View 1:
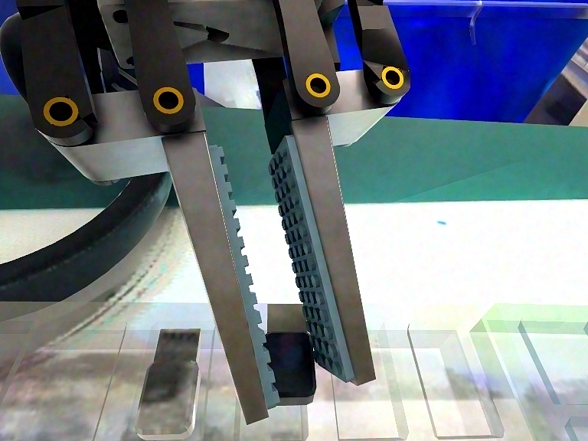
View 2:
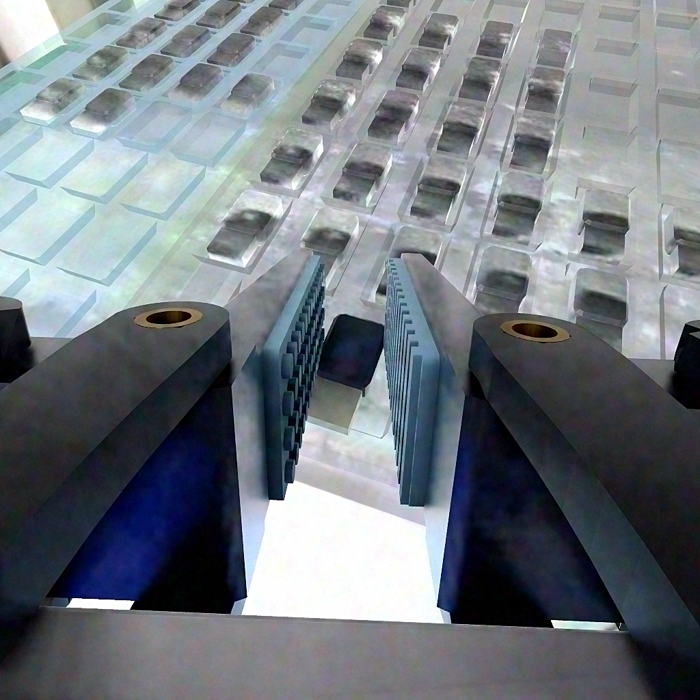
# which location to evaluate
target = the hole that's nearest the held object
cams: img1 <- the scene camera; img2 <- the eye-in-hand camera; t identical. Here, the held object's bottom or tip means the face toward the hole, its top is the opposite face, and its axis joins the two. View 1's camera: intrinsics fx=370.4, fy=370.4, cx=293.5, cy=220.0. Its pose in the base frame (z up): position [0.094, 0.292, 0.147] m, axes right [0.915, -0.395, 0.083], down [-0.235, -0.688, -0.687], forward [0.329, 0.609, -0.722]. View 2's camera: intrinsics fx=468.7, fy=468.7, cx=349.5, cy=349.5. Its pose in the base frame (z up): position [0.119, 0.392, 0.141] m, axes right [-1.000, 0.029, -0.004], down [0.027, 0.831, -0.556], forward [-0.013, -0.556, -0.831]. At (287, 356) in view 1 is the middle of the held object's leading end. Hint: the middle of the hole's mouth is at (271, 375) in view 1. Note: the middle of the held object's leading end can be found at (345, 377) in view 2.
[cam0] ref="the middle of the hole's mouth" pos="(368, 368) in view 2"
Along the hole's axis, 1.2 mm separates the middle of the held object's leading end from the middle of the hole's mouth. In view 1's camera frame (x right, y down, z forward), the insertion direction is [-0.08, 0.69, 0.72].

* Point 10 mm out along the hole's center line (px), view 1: (272, 361)
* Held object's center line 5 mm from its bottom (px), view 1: (287, 347)
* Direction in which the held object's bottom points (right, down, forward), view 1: [-0.06, 0.73, 0.68]
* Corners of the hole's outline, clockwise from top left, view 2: (354, 308), (422, 327), (385, 439), (308, 414)
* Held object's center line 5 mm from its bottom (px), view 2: (344, 368)
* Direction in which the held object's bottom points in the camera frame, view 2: [0.00, 0.49, 0.87]
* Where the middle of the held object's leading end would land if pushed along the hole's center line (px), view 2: (345, 380)
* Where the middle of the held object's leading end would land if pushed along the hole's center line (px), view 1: (286, 357)

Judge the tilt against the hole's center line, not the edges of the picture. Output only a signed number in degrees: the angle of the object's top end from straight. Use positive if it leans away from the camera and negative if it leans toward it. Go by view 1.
4

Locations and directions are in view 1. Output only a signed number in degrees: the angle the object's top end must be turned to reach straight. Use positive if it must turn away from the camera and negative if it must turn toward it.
-4

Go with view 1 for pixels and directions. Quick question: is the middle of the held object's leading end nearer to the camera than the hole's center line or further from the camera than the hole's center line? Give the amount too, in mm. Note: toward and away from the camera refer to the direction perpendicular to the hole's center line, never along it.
Further, 6 mm

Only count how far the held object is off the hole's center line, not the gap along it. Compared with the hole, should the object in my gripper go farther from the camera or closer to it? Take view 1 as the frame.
It should go closer to the camera.

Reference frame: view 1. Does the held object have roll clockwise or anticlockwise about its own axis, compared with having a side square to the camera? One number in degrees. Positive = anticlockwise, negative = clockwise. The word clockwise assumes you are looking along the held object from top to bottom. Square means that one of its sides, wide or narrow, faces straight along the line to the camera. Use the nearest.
7

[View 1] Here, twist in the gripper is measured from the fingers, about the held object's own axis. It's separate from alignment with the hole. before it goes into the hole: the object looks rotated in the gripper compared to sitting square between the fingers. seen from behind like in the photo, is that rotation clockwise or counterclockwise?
clockwise

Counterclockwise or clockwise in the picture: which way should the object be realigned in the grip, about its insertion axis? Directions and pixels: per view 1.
counterclockwise
